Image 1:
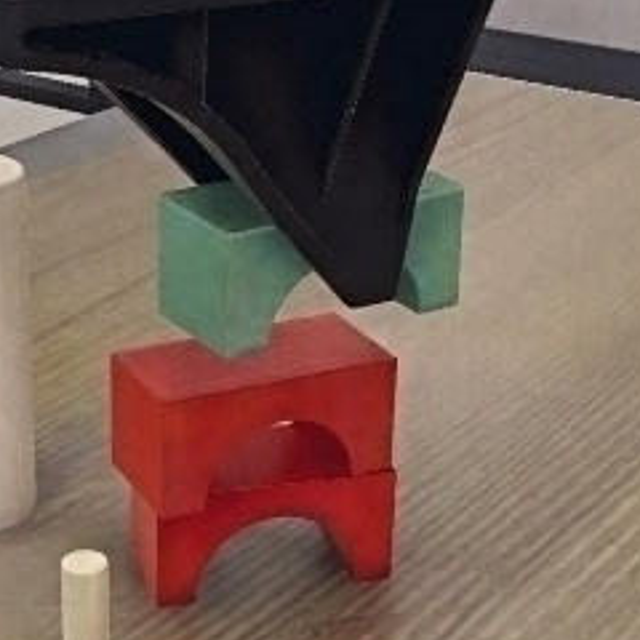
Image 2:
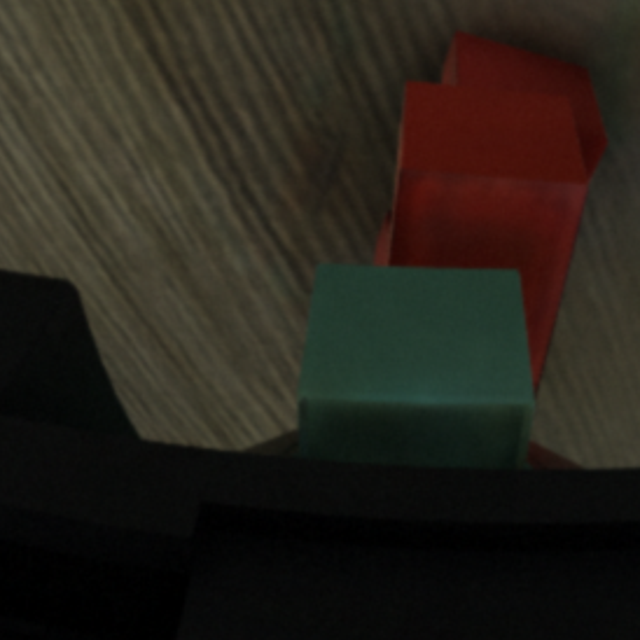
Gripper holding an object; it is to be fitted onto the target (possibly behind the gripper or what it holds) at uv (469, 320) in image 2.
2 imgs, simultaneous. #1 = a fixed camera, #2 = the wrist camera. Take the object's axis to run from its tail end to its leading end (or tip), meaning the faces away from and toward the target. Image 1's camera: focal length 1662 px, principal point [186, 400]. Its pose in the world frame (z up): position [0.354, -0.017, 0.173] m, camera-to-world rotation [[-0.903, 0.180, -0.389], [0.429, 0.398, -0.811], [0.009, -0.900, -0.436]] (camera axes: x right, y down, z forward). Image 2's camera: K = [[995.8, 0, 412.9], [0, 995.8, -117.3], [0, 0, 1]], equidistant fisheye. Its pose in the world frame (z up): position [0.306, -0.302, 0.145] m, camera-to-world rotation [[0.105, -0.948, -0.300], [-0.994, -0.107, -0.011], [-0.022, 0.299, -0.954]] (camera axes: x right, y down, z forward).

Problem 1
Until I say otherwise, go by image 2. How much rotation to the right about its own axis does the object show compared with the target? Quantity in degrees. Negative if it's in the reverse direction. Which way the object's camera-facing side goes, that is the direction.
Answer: -4
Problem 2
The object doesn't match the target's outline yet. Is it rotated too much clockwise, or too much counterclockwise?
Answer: It's rotated too much counterclockwise.
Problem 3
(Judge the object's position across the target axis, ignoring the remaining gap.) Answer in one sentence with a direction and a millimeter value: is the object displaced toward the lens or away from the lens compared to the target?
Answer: It is displaced 8 mm away from the lens.
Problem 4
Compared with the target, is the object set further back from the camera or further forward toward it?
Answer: Further back
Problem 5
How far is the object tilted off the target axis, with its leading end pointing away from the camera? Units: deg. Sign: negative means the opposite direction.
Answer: 1
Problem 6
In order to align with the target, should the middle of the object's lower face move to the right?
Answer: yes
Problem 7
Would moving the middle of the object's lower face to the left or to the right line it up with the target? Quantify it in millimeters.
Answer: 10 mm right
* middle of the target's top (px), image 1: [254, 354]
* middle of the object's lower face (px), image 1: [309, 310]
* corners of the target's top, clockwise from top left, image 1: [107, 351], [336, 310], [402, 357], [162, 404]
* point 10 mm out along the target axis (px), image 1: [256, 313]
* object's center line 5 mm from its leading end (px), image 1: [309, 289]
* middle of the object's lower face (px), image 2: [411, 404]
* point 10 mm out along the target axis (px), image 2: [471, 360]
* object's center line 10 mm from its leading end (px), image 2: [410, 448]
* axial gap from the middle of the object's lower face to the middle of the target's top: 13 mm
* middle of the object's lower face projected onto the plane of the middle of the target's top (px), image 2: [413, 351]
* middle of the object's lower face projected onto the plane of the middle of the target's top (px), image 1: [306, 362]
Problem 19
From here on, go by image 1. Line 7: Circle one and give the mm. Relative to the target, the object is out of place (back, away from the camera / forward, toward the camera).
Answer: Forward, toward the camera, 3 mm
